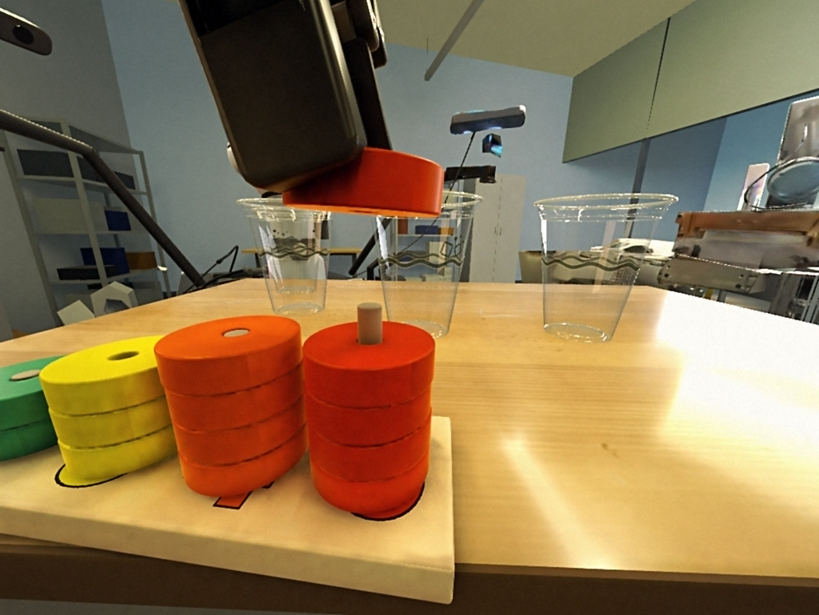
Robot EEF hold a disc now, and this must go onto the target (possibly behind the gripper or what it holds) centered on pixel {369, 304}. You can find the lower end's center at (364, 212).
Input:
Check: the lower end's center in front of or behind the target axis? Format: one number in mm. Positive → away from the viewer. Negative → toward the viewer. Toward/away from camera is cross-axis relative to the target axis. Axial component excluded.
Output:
-2.6

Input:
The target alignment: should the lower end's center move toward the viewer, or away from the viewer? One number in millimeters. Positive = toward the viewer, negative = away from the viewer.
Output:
-2.6

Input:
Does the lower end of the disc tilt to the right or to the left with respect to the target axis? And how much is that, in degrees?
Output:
3° left

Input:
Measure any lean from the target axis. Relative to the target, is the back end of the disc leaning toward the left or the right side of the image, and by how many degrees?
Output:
Toward the right side, 3 degrees

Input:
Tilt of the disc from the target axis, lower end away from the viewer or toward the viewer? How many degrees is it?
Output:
1° away

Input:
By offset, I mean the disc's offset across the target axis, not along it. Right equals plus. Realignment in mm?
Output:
0.7 mm

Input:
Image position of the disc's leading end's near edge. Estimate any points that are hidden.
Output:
(364, 208)

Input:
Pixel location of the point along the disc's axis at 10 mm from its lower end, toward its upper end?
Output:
(365, 167)

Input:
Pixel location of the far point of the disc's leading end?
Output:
(365, 214)

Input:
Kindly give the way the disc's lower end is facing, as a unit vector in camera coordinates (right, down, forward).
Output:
[-0.06, 0.96, 0.27]

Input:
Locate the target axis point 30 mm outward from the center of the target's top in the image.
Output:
(367, 187)

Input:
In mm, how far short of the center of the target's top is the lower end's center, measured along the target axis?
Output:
23.9 mm

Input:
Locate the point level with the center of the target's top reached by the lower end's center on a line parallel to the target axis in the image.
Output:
(367, 307)

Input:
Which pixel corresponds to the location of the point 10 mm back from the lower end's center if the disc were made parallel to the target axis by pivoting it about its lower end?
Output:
(363, 167)

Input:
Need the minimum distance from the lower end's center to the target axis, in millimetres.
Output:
2.7
